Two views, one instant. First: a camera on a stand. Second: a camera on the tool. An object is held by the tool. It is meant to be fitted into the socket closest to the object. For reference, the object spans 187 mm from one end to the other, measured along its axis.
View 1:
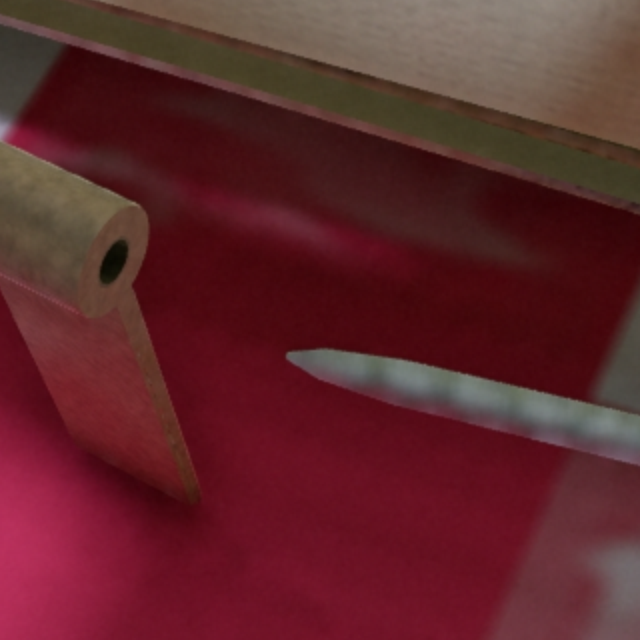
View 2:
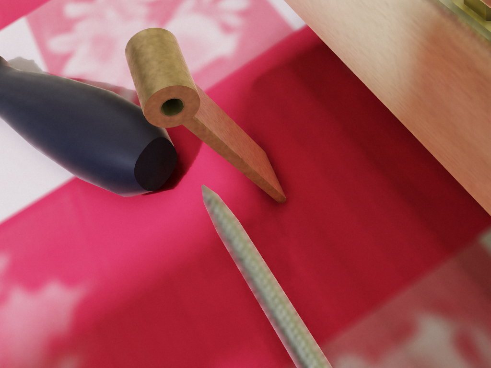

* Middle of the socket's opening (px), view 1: [113, 262]
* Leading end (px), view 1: [287, 355]
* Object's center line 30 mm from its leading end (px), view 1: [576, 425]
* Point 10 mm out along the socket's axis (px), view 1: [192, 300]
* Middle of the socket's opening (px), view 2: [172, 107]
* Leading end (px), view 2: [202, 185]
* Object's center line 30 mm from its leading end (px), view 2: [272, 298]
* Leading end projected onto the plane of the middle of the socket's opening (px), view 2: [176, 111]
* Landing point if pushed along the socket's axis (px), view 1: [116, 272]
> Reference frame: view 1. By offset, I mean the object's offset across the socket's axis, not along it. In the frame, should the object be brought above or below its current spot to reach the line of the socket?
Above
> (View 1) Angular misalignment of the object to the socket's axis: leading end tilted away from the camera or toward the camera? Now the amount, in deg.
Toward, 1 deg
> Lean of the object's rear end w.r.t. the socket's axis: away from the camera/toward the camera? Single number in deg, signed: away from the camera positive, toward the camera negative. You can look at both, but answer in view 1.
1
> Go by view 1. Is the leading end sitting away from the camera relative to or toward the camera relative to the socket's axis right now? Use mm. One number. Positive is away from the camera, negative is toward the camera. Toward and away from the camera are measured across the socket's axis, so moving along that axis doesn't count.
1.5
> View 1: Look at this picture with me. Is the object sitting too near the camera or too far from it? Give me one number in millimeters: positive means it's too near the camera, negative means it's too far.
-1.5 mm
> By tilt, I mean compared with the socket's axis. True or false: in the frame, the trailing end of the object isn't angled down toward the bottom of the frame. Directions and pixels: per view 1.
True
